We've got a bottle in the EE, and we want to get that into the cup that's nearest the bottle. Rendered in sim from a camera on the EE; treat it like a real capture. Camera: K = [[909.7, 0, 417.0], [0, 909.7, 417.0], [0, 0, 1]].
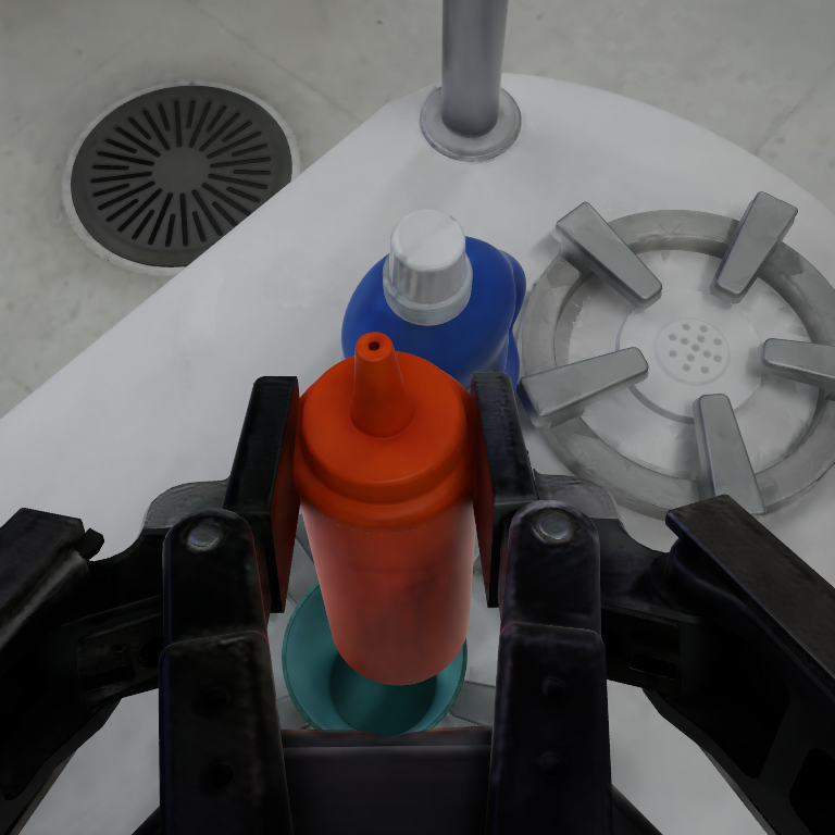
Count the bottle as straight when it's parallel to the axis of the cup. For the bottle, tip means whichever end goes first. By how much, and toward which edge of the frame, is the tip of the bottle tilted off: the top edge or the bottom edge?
11° toward the bottom edge
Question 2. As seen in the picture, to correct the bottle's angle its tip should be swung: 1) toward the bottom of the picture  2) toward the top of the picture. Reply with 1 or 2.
2
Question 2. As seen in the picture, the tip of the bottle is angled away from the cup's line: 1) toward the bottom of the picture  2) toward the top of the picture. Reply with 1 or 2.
1
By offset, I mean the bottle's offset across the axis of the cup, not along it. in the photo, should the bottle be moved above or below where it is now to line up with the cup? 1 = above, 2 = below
2
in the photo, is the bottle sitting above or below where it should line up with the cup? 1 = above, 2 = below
1
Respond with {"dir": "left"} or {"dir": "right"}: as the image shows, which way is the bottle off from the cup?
{"dir": "right"}
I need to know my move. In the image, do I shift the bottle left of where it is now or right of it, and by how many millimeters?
Left of it, 6.9 mm
